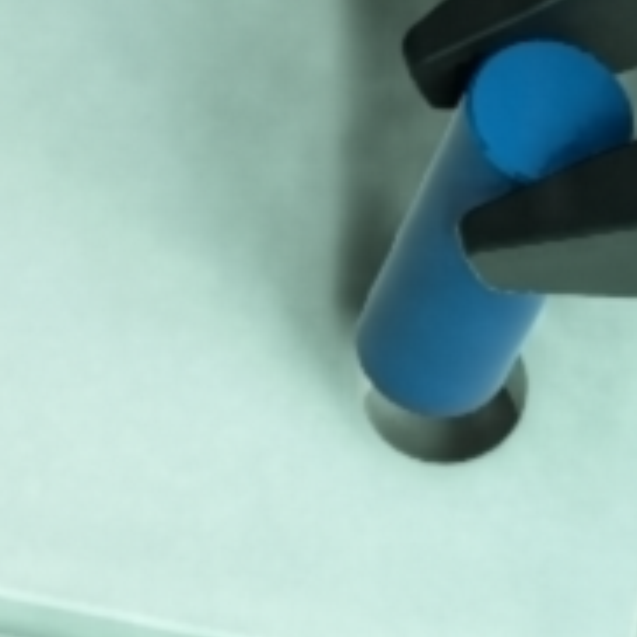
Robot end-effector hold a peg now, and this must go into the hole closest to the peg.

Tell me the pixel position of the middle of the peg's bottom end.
[431, 348]

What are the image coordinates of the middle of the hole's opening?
[443, 384]

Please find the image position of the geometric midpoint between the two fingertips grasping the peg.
[447, 181]

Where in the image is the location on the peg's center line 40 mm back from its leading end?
[527, 158]

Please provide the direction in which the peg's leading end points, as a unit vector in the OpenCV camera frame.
[-0.23, 0.43, 0.87]

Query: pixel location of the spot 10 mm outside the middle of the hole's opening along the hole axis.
[446, 349]

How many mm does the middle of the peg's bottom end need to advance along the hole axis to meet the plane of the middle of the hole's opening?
10 mm

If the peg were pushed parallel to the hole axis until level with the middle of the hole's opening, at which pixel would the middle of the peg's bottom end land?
[428, 384]

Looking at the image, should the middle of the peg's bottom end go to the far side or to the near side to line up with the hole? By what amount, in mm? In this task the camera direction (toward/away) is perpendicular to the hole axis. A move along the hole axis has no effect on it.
0 mm

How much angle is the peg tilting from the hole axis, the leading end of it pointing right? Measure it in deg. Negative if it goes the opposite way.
-10

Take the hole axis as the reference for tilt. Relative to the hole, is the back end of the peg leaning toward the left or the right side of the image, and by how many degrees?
Toward the right side, 10 degrees

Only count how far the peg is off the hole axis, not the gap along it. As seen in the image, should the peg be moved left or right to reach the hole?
Right

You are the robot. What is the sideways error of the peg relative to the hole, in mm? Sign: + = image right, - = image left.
-2 mm

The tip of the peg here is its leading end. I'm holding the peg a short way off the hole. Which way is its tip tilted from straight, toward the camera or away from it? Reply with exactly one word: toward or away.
toward

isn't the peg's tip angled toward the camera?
yes
